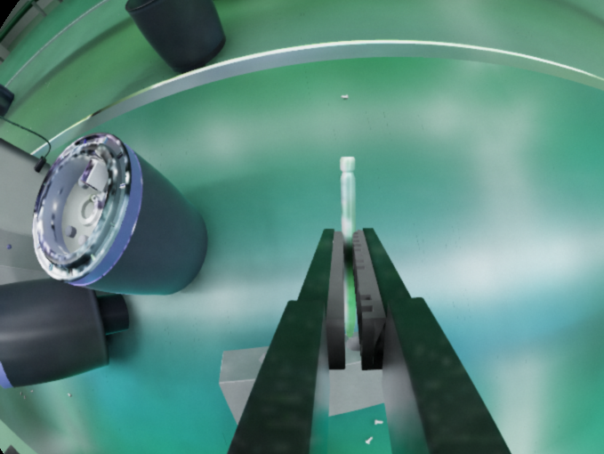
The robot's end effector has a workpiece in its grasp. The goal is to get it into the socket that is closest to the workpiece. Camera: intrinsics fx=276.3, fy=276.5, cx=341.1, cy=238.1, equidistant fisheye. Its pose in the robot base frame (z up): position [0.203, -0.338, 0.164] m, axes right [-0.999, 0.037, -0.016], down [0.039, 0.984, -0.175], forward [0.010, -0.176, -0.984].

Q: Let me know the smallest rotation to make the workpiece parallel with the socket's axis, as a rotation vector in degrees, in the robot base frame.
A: [0, 0, 1]

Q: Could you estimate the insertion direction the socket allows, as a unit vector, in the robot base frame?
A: [0.00, 0.89, -0.45]

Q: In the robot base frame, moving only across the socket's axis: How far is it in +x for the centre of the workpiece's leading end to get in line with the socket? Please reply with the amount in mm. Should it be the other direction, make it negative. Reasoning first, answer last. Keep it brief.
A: Move right ≈ 3.0 mm, along [-1.00, 0.01, 0.02]
Move away from the camera ≈ -1.6 mm, along [-0.02, -0.45, -0.89]
x: 3.0 × -1.0 + -1.6 × -0.02 = -3.0 mm
=> -3.0

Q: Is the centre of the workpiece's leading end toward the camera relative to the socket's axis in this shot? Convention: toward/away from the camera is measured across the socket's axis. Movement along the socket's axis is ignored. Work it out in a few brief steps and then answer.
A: Leading end at (349, 339), socket at (357, 343)
Gap along the axis ≈ 0.9 mm
Pushed straight in, it lands at (349, 341)
Its miss has a component of 2.5 px away from the camera
Scale that way ≈ 1.51 px/mm
Offset = 2.5 / 1.51 = 1.7 mm
=> No

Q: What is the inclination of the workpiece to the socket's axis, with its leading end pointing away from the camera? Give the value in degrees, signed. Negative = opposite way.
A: 0

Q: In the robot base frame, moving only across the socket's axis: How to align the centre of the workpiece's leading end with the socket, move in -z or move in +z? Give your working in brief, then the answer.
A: Move right ≈ 3.0 mm, along [-1.00, 0.01, 0.02]
Move away from the camera ≈ -1.6 mm, along [-0.02, -0.45, -0.89]
z: 3.0 × 0.02 + -1.6 × -0.89 = 1.5 mm
=> +z
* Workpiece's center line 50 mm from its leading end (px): (348, 217)
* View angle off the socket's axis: 51°
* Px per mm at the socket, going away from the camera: 1.5
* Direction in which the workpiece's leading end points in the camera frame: [0.02, 0.96, 0.29]
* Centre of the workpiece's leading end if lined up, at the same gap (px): (357, 341)
